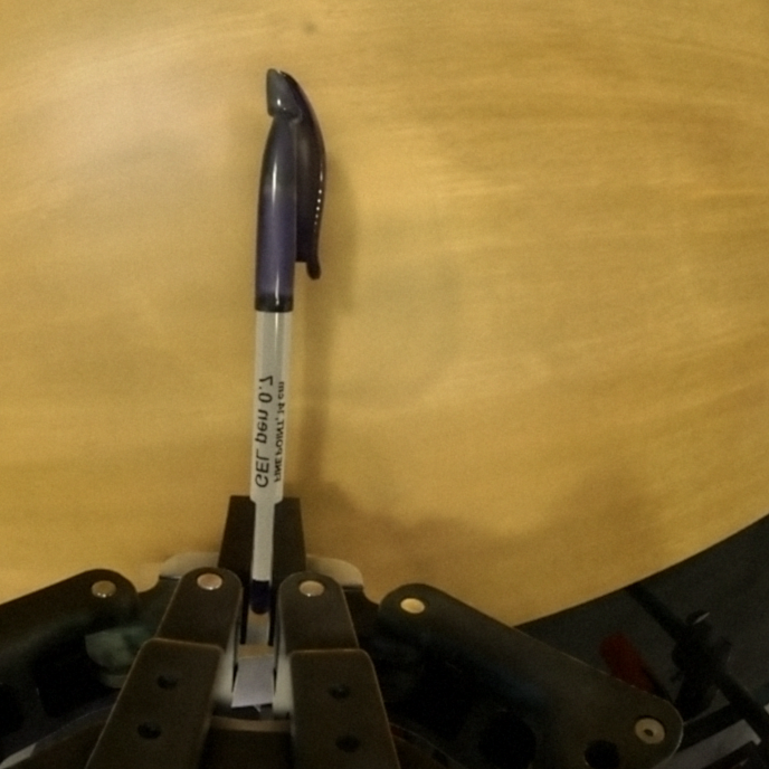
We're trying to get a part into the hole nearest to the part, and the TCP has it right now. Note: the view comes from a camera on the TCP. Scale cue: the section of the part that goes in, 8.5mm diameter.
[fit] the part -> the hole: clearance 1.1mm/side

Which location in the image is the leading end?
(259, 611)
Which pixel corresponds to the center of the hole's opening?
(251, 633)
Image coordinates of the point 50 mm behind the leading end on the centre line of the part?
(269, 459)
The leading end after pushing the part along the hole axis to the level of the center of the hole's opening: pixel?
(258, 620)
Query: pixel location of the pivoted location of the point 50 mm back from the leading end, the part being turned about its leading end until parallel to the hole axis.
(271, 459)
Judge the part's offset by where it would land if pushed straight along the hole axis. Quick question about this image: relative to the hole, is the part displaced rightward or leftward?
It's displaced rightward.
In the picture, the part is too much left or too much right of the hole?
Too much right
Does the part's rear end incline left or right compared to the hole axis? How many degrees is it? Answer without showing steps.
Left, 1 deg
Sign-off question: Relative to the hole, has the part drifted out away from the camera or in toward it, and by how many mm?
Out away from the camera, 6.0 mm
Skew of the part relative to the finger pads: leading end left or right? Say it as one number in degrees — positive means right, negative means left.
0
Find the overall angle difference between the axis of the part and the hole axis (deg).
1 deg
